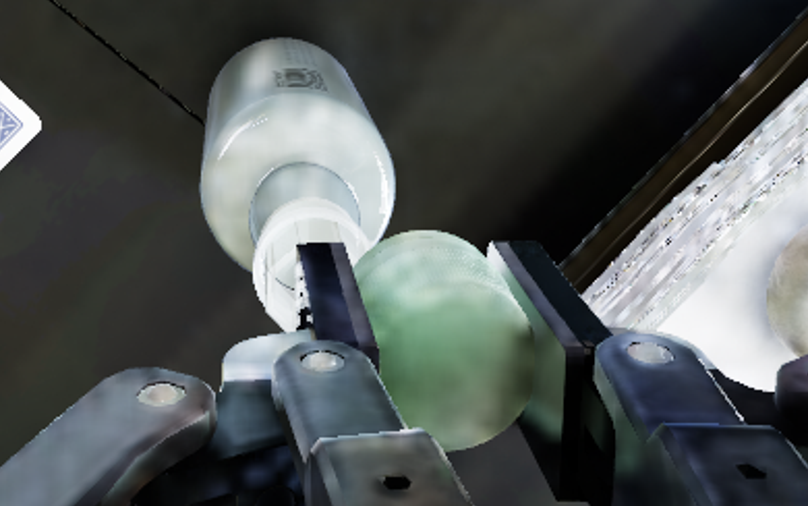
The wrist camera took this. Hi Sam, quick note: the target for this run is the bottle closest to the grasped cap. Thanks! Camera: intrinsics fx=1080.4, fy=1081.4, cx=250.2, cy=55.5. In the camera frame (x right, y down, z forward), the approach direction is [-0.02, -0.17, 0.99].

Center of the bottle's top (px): [318, 292]
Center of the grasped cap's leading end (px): [419, 307]
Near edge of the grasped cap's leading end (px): [398, 233]
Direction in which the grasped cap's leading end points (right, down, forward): [-0.05, -0.20, 0.98]

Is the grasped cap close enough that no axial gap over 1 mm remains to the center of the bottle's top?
No
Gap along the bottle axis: 35.7 mm
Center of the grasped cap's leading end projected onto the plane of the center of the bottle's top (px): [387, 229]
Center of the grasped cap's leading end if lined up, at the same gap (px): [336, 382]

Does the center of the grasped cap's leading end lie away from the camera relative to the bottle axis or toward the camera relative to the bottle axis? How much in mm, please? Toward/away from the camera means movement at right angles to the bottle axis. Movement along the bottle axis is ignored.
Toward, 8.0 mm

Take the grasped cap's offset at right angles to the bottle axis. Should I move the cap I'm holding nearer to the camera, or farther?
I should move it farther.

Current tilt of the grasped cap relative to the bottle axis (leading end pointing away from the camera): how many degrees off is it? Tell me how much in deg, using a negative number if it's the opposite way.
-2.4
